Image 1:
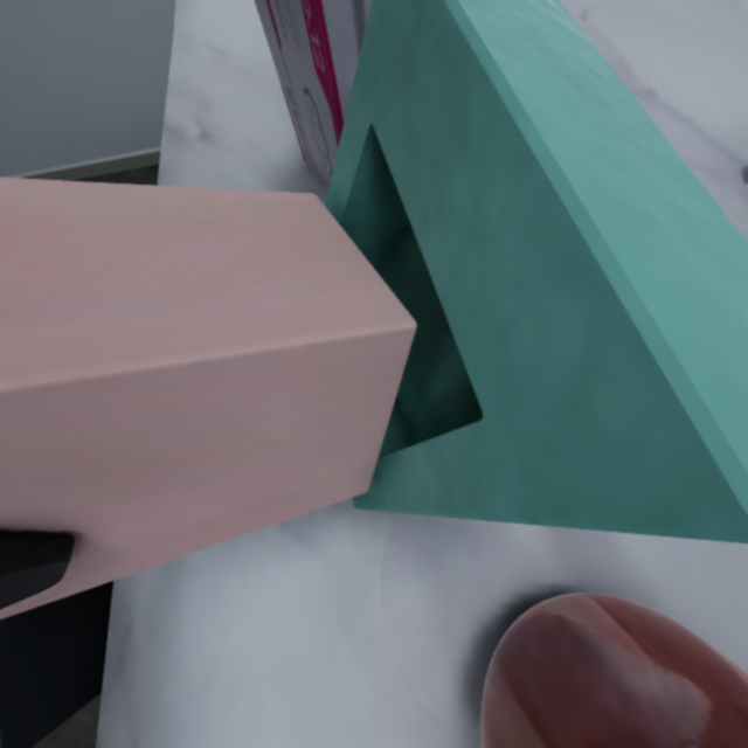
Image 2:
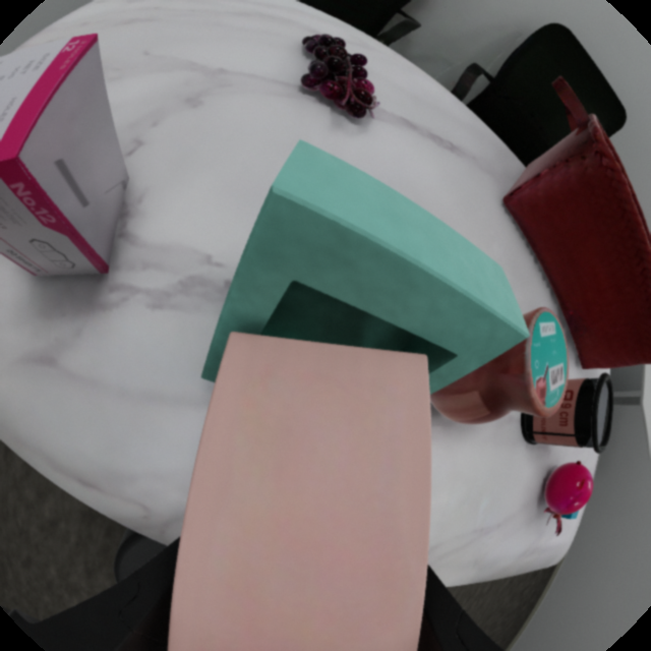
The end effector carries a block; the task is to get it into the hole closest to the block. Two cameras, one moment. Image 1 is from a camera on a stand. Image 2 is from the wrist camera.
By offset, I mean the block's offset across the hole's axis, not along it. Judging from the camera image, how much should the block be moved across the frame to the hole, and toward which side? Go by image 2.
4.7 mm toward the right

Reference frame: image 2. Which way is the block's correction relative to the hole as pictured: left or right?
Right

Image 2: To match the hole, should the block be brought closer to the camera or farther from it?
Closer

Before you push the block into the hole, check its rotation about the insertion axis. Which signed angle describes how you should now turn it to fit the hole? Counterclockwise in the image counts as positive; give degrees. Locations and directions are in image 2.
-24°

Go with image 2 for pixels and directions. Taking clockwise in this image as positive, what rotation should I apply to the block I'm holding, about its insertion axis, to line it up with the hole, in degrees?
+24°

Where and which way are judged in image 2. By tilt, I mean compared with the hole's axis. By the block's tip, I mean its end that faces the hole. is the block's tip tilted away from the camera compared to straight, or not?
no
